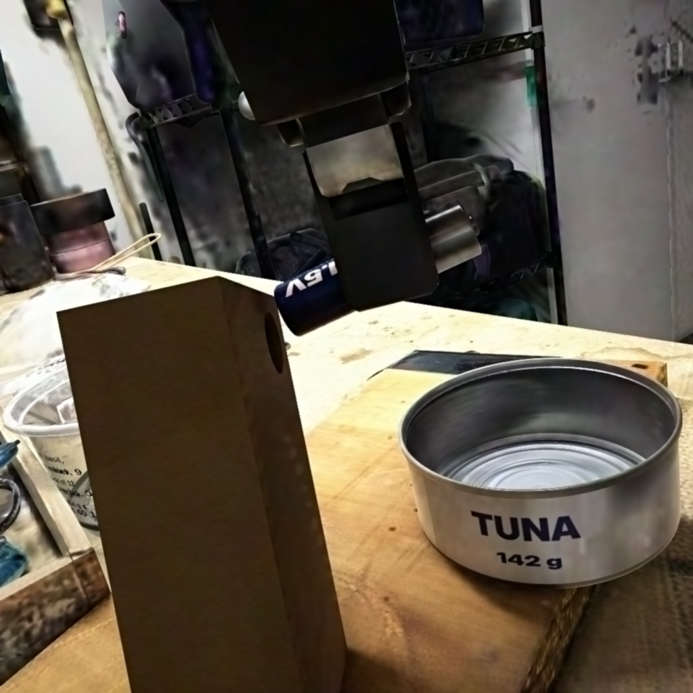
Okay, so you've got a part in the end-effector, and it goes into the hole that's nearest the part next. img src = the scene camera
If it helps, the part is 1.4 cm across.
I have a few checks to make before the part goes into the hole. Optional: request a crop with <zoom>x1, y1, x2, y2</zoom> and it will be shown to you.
<zoom>210, 170, 500, 460</zoom>
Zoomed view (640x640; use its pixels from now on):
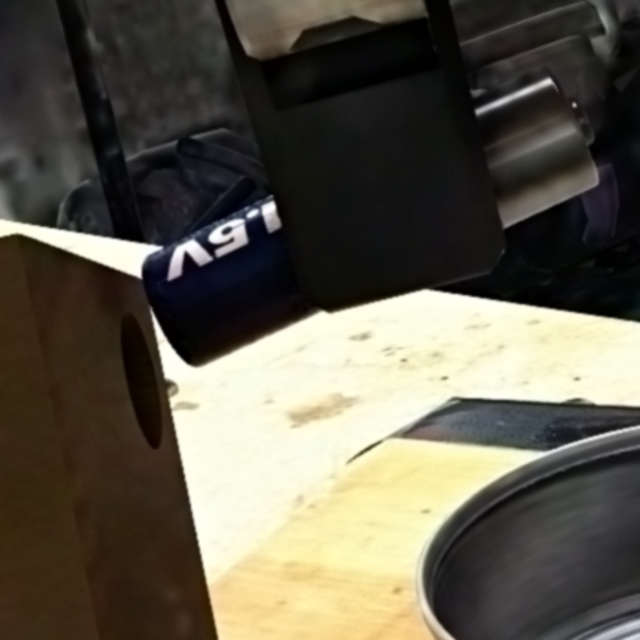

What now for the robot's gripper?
Tilt the part's rear end 12 degrees down in the image and 6 degrees away from the camera, pivoting on its leading end. Shift the part 6.7 mm down in the image and 2.8 mm away from the camera. Then push it straight in.
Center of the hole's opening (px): [142, 380]
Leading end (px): [169, 313]
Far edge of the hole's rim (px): [155, 375]
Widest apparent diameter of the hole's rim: 142 px
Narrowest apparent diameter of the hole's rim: 30 px
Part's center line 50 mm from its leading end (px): [582, 119]
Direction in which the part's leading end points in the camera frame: [-0.89, 0.40, 0.20]
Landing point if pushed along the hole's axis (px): [124, 323]
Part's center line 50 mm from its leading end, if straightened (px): [609, 219]
